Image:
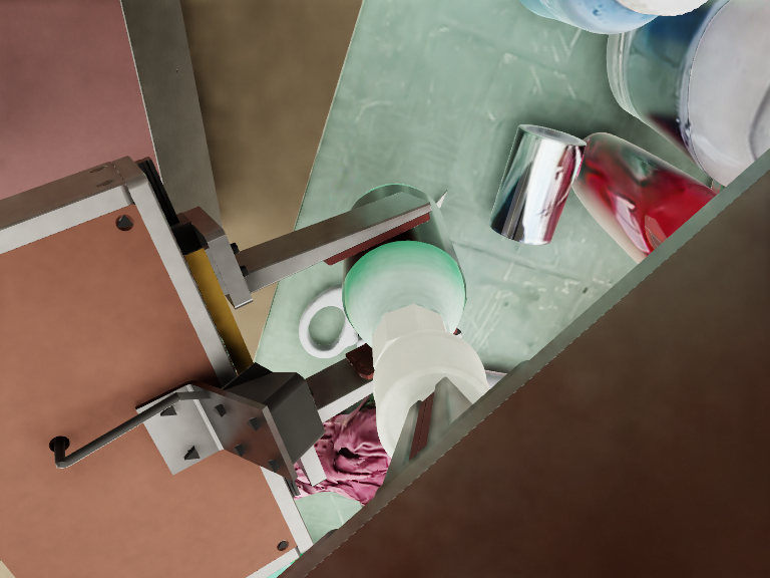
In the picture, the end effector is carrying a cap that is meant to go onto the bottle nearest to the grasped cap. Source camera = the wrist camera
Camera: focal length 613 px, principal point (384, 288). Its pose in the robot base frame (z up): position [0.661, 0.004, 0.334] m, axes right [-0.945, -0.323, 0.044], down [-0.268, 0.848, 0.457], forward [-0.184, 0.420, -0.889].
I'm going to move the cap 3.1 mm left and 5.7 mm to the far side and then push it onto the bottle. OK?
Not yet. Tilt the cap's rear end 13° to the far side, pivoting on its leading end. Then make that move, and push it straight on.
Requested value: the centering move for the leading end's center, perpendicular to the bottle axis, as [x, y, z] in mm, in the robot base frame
[0.0, 6.5, 0.0]
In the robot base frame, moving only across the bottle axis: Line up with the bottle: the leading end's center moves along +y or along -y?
+y
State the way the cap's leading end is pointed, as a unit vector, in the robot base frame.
[-0.10, 0.21, -0.97]
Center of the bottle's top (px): (415, 367)
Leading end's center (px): (428, 381)
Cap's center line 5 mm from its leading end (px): (430, 388)
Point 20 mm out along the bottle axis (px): (422, 408)
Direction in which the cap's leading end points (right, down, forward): [-0.02, -0.24, 0.97]
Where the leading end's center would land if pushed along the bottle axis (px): (423, 350)
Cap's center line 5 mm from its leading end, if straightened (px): (430, 391)
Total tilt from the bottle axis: 13°
